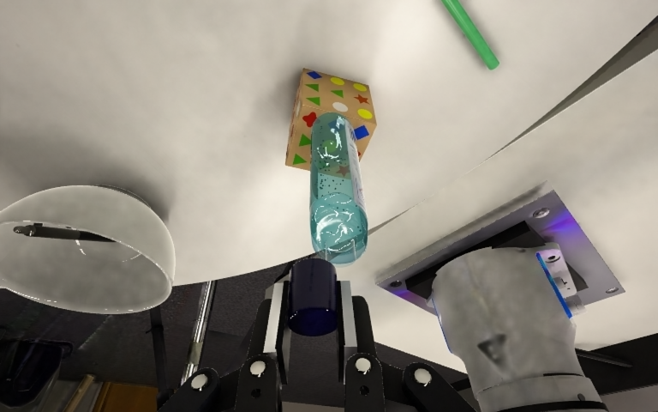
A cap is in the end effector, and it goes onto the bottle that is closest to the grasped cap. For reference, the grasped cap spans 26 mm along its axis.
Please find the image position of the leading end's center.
(313, 272)
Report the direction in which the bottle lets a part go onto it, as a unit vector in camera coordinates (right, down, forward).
[-0.04, -0.73, 0.68]
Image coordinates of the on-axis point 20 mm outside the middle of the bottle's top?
(341, 277)
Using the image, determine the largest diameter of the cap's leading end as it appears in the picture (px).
47 px
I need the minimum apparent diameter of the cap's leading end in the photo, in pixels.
29 px
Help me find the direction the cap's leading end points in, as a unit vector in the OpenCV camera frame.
[-0.06, -0.65, 0.76]
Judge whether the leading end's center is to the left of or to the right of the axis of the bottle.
left
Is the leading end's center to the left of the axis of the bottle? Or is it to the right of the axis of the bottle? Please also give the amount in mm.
left, 14 mm
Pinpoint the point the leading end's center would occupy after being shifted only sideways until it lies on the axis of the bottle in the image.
(341, 272)
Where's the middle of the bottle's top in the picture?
(339, 243)
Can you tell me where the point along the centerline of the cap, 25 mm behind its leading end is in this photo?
(314, 320)
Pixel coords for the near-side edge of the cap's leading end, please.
(311, 257)
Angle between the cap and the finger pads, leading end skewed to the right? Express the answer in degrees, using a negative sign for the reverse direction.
-1.9
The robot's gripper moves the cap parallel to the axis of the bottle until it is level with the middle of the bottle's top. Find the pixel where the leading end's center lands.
(312, 243)
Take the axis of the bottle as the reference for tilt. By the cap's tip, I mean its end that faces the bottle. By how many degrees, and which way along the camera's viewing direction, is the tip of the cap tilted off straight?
6.4° away from the camera
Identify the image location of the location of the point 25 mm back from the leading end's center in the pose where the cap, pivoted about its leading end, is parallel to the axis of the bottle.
(313, 323)
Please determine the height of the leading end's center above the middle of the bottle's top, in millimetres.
17 mm
